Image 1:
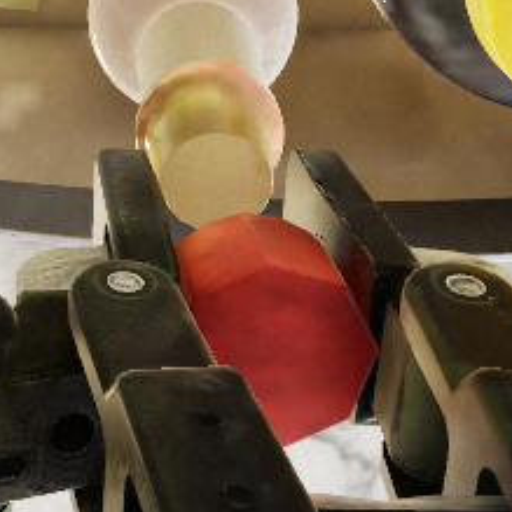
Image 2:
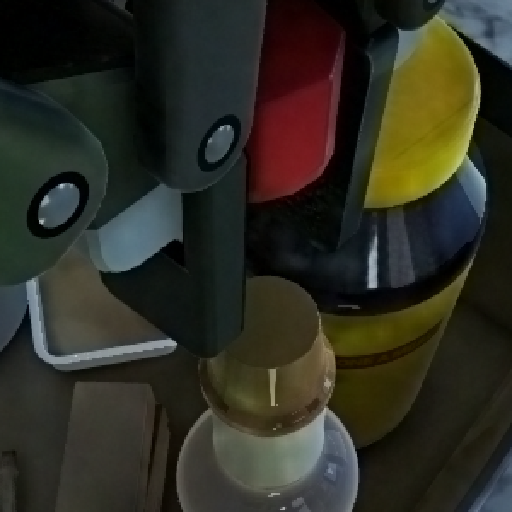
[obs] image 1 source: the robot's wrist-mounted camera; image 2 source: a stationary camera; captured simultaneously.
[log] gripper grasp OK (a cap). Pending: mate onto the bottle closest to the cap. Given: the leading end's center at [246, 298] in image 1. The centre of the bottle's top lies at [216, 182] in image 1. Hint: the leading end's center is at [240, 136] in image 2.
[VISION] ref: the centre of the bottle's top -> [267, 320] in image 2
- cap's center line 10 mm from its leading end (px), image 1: [265, 339]
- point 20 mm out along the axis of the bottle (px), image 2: [267, 256]
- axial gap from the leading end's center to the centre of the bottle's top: 42.0 mm
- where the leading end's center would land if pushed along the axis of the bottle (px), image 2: [249, 302]
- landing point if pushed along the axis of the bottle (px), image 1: [222, 156]
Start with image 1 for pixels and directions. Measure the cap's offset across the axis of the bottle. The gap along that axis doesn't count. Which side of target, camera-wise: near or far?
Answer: Near.
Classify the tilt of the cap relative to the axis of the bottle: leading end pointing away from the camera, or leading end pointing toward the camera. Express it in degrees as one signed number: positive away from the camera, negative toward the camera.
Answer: 3
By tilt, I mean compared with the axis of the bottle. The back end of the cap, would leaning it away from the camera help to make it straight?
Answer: Yes
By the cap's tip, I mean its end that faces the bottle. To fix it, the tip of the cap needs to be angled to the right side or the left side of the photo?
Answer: It needs to be angled to the right side.
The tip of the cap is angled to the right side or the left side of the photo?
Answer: It is angled to the left side.
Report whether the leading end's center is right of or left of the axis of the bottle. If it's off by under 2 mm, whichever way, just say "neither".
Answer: neither
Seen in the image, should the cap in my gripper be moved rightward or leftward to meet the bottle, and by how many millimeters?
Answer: Leftward, 1.6 mm
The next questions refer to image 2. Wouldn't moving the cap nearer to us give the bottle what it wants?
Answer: Yes
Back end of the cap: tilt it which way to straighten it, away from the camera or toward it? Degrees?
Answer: Toward the camera, 8°
